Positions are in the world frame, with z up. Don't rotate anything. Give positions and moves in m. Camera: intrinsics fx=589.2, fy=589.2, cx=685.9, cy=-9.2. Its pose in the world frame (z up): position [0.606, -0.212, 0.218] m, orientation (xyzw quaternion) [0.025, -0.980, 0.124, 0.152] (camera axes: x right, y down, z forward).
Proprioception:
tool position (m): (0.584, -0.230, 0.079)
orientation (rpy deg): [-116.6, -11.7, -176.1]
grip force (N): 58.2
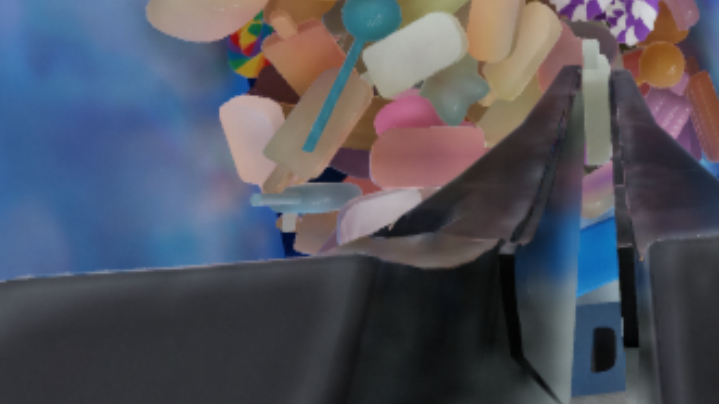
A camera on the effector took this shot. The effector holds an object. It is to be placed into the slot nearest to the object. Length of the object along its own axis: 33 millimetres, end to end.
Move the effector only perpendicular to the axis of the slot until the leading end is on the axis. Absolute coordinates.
(0.586, -0.229, 0.080)
